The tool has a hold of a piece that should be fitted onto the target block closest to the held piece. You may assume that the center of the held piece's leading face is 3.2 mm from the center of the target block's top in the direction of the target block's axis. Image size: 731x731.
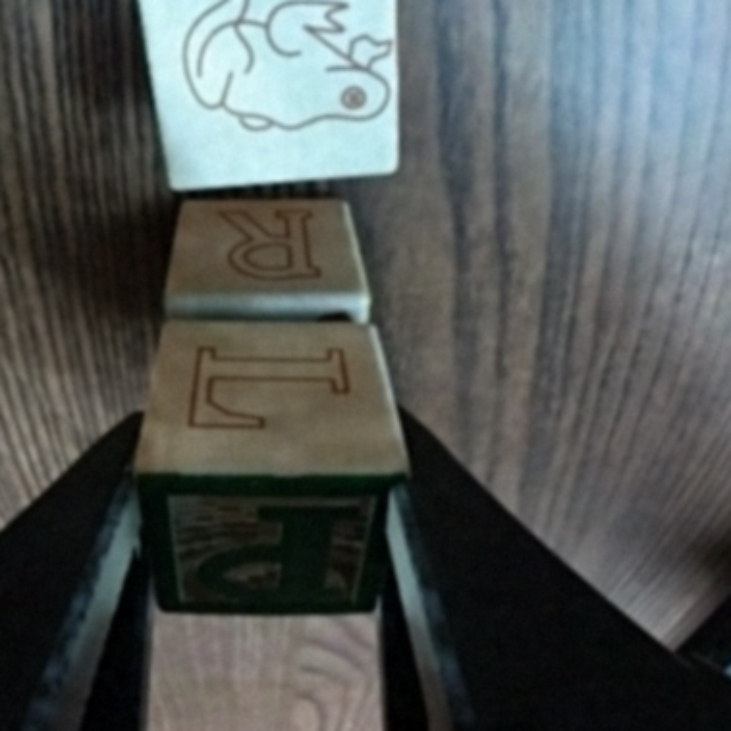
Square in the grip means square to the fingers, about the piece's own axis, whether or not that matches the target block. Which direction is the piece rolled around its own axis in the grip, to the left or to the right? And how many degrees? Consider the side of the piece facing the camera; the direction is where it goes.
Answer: 2° right

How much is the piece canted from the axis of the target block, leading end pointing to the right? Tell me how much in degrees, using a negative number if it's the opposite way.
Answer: 0

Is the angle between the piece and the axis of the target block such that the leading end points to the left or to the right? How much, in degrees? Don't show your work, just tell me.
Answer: 0°

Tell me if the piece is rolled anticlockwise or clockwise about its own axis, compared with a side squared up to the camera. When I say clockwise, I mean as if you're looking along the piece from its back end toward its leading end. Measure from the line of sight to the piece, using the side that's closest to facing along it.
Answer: Clockwise

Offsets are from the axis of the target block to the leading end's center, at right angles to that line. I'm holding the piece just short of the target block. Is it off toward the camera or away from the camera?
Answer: It's off away from the camera.

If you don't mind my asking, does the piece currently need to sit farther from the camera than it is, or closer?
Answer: closer

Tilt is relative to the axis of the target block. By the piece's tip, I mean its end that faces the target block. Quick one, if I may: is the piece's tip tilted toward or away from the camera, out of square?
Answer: Away

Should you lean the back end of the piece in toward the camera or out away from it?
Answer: away
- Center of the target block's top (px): (266, 376)
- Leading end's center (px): (267, 399)
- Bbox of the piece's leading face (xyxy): [163, 316, 375, 466]
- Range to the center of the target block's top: 10.3 cm
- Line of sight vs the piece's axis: 41°
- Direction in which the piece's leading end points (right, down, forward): [0.00, -0.45, 0.89]
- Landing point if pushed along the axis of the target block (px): (267, 384)
